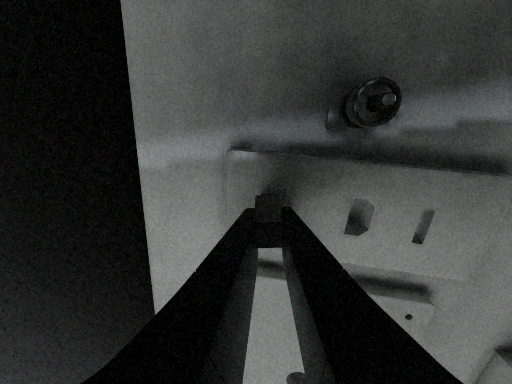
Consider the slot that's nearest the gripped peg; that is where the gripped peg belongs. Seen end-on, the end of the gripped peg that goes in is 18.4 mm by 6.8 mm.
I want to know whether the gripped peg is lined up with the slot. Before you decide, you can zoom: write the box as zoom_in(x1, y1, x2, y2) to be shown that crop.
zoom_in(220, 150, 320, 250)
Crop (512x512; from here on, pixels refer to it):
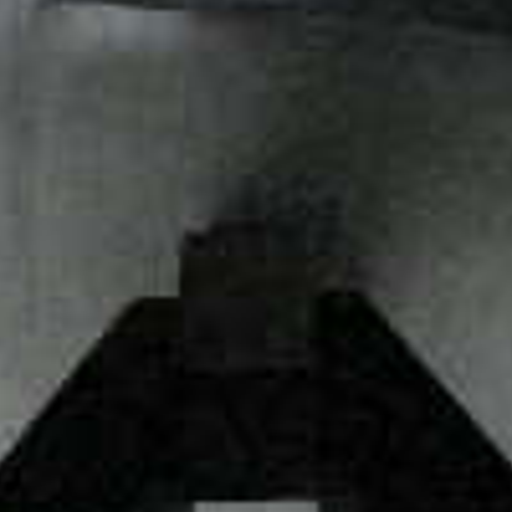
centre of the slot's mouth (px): (291, 292)
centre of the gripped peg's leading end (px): (252, 317)
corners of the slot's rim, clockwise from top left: (261, 186), (347, 196), (320, 393), (240, 382)
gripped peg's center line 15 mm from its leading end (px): (250, 378)
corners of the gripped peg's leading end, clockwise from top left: (209, 222), (284, 218), (293, 409), (221, 412)
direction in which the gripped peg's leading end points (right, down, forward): [0.07, -0.21, 0.97]
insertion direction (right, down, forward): [0.14, -0.30, 0.94]
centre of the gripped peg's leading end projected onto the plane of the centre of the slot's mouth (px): (253, 312)
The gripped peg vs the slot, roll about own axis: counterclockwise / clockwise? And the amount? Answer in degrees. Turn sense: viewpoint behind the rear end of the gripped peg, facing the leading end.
9.1 degrees counterclockwise
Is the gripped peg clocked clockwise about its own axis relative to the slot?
no
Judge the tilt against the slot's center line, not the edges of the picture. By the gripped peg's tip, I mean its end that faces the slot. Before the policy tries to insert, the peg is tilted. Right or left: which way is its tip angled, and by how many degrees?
Left, 3.1 degrees
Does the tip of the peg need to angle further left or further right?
Further right
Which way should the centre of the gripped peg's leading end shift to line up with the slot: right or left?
right
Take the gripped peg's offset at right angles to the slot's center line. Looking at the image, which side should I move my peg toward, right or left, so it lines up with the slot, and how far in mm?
Right, 3.3 mm
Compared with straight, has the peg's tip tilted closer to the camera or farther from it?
Farther from the camera.
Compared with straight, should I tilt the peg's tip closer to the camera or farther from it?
Closer to the camera.
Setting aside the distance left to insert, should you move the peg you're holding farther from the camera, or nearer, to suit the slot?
Nearer
